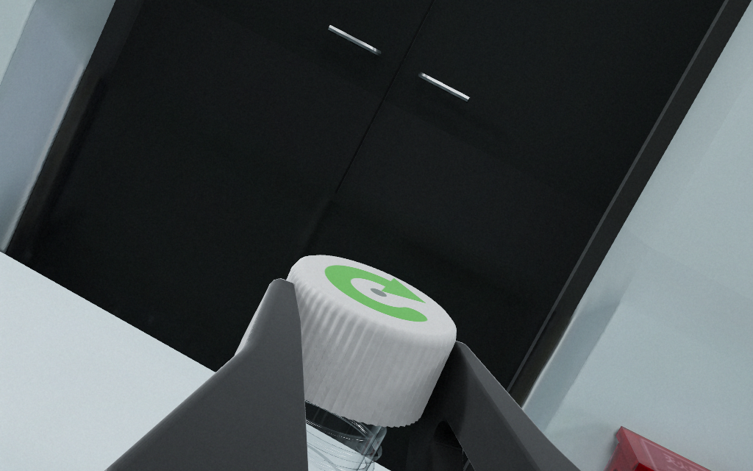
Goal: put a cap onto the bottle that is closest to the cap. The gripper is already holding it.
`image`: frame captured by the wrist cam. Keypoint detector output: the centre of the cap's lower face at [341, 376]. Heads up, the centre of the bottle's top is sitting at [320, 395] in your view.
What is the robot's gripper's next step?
Swing the cap's rear end 3.5° to the right and 3.4° away from the viewer, pivoting on its bottom. Move the cap 1.6 mm to the left. Then slide it straight on.
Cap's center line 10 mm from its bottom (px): [363, 327]
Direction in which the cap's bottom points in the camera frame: [-0.39, 0.89, 0.22]
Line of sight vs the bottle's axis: 69.7°
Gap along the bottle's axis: 5.1 mm
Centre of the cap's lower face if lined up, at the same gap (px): [333, 371]
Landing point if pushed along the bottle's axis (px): [328, 400]
